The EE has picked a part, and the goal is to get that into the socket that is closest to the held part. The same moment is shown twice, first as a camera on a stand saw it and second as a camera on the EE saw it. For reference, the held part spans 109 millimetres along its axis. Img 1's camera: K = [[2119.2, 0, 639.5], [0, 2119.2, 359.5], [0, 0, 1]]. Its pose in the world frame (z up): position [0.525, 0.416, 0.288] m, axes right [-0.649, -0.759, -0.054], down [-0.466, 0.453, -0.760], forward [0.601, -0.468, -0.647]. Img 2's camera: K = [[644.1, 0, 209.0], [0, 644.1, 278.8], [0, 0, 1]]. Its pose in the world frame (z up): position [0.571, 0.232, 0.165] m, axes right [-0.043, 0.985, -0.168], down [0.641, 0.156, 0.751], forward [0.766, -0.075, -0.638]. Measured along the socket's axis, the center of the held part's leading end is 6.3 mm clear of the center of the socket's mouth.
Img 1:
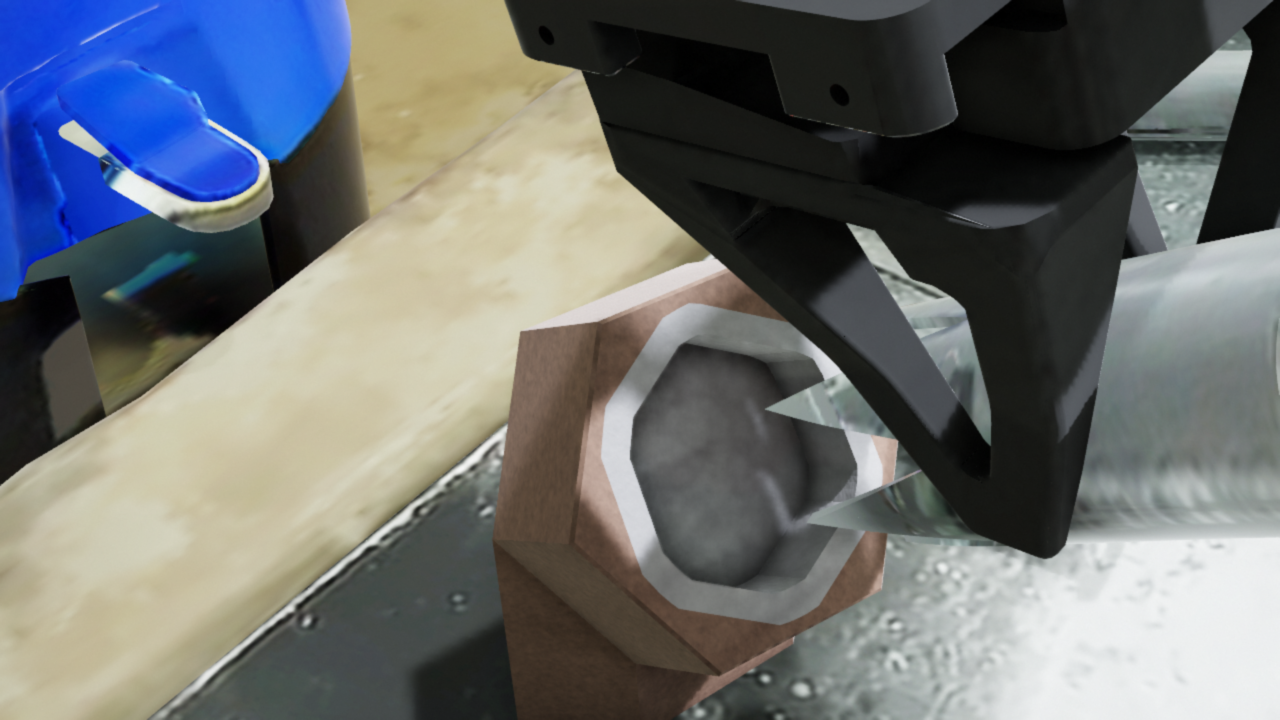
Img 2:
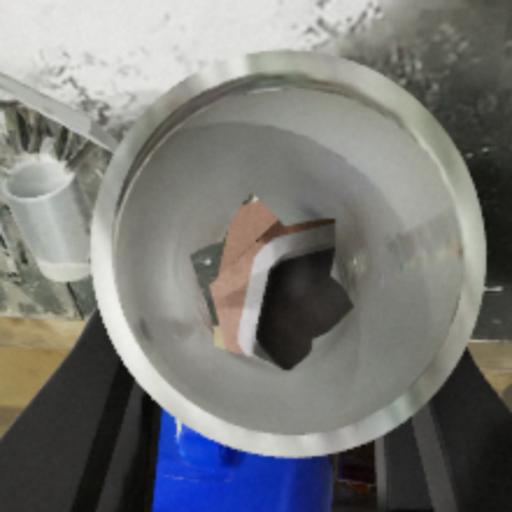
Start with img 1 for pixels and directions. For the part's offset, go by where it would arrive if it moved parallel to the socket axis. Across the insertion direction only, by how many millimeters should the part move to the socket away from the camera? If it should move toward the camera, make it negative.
-18.4 mm

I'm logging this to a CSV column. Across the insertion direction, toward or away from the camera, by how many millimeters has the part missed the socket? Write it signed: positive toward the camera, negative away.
-18.4
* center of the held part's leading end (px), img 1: (863, 431)
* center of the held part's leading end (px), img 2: (267, 290)

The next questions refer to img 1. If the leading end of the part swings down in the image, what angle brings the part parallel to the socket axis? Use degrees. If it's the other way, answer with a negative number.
-3

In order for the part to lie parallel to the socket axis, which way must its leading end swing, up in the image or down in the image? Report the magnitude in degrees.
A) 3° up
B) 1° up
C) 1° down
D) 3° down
A
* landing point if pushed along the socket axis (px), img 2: (266, 292)
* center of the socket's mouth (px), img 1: (746, 460)
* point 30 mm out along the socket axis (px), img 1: (859, 459)
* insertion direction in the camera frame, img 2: [0.06, 0.10, 0.99]

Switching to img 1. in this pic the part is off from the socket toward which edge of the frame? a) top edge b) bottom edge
a
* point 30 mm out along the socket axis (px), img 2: (349, 314)
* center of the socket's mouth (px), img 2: (331, 319)
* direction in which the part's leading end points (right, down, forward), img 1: [-0.49, 0.10, 0.87]
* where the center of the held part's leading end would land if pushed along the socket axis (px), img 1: (840, 431)

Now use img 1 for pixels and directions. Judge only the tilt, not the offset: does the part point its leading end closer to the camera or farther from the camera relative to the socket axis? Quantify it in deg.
1° farther
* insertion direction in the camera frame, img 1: [-0.50, 0.05, 0.86]
